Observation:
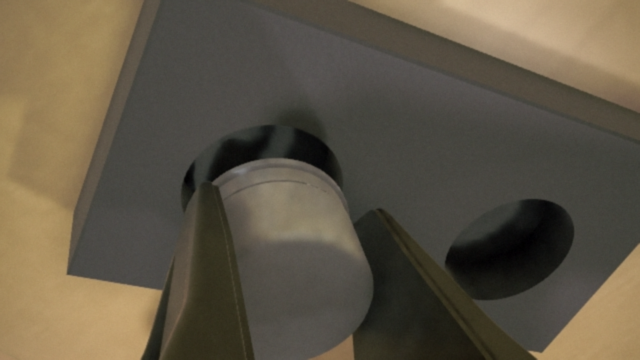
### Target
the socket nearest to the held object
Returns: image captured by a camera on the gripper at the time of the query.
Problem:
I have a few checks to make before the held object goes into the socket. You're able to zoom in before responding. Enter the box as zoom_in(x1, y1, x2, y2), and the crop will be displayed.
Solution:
zoom_in(60, 20, 400, 360)
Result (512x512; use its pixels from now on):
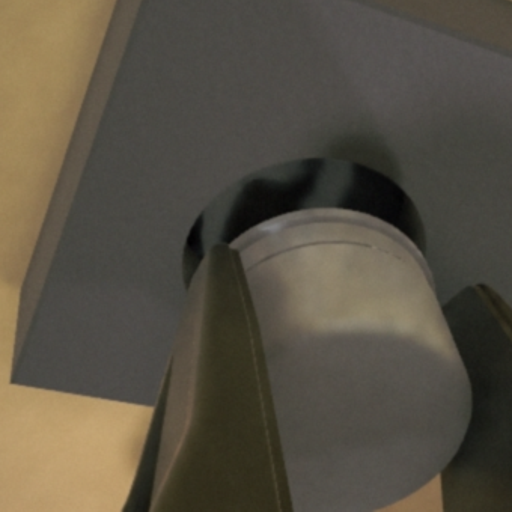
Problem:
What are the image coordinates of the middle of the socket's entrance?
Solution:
x=306, y=261
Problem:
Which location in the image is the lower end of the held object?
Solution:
x=316, y=309
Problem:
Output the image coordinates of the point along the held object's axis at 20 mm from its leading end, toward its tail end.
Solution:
x=339, y=410
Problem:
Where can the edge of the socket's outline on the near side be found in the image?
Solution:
x=283, y=161
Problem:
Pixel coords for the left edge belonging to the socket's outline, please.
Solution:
x=185, y=289
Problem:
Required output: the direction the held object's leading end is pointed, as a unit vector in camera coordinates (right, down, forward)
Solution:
[-0.19, -0.54, 0.82]
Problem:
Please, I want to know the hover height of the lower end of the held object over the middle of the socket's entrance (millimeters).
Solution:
6.1 mm
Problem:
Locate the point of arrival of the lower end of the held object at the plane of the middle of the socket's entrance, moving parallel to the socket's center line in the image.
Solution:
x=309, y=280
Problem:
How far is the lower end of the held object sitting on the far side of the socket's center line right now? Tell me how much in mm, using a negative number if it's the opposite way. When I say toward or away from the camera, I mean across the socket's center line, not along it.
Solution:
3.4
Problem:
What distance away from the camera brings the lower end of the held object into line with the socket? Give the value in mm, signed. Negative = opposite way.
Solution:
-3.4
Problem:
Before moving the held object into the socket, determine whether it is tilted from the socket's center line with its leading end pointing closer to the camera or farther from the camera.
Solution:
Farther
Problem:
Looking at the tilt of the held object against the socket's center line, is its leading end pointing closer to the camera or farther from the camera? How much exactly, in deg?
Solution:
Farther, 4°
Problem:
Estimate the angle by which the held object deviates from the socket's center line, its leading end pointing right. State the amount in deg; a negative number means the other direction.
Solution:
0
